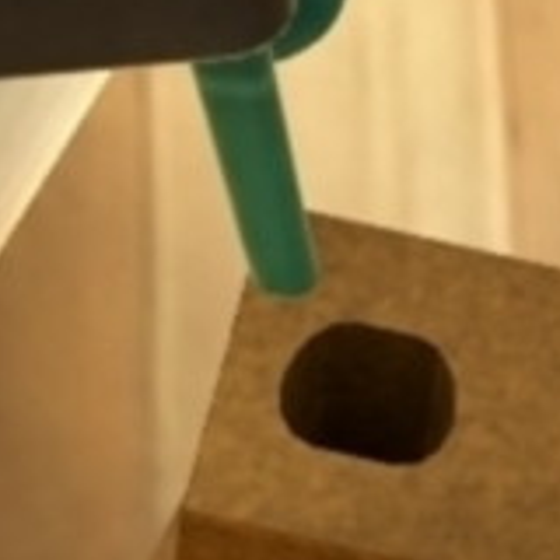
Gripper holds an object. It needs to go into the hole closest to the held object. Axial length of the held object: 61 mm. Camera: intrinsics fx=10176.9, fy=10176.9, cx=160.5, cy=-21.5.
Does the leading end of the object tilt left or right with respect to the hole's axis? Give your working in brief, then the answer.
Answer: Leading end at [288, 288]
20 mm back along its center line: [243, 94]
If it were straight, that would be at [312, 82]
The difference has a component of 67.3 px left
At about 18.87 px/mm, that's 67.3 / 18.87 = 3.6 mm
Its rear end leans asin(3.6 / 20) = 10° that way, so its leading end points right
Final answer: right

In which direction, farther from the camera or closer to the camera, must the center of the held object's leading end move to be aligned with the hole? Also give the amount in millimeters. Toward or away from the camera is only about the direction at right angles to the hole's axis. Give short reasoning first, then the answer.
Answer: Leading end at [288, 288], hole at [370, 392]
Gap along the axis ≈ 12.8 mm
Pushed straight in, it lands at [273, 413]
Its miss has a component of 32.9 px closer to the camera
Scale that way ≈ 15.12 px/mm
Offset = 32.9 / 15.12 = 2.2 mm
Final answer: farther, 2.2 mm

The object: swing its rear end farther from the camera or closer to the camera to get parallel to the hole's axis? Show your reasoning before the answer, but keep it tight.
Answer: Leading end at [288, 288]
20 mm back along its center line: [243, 94]
If it were straight, that would be at [312, 82]
The difference has a component of 17.1 px closer to the camera
At about 15.57 px/mm, that's 17.1 / 15.57 = 1.1 mm
Its rear end leans asin(1.1 / 20) = 3° that way, so its leading end points farther from the camera
Final answer: farther

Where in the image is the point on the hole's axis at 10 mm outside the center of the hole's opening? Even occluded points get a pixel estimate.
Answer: [383, 294]

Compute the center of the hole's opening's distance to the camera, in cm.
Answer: 56.8 cm

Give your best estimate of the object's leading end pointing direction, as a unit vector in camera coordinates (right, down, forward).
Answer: [0.13, 0.54, 0.83]
